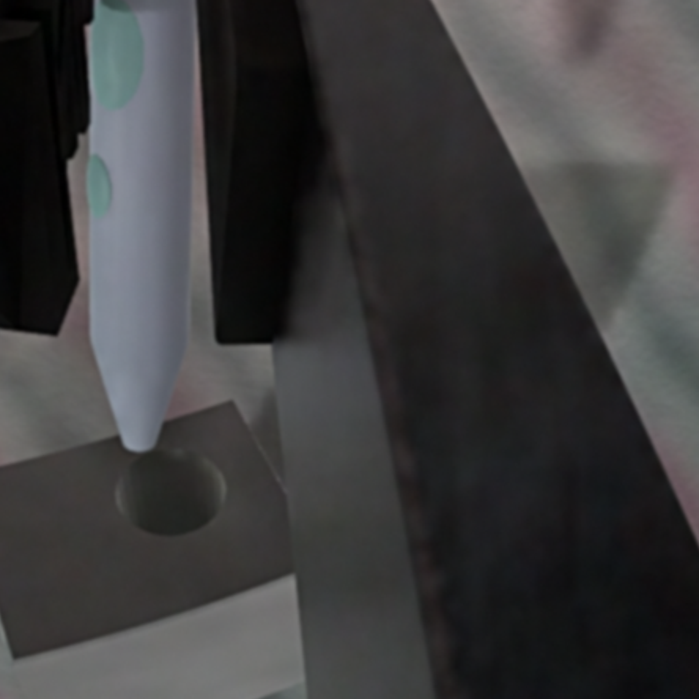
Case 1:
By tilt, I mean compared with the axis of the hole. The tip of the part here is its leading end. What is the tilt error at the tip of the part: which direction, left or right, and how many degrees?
Left, 6°
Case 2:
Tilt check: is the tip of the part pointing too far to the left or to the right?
left
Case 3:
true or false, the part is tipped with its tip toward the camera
true
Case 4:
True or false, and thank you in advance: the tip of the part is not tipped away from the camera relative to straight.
True
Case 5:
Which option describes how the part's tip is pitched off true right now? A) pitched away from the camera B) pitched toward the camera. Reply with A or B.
B
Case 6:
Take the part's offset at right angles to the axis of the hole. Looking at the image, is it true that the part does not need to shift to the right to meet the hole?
No
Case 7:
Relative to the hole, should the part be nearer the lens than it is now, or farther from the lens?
Farther
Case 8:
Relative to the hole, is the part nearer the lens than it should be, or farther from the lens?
Nearer
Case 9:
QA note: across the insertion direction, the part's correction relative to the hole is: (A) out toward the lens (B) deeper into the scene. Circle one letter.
B
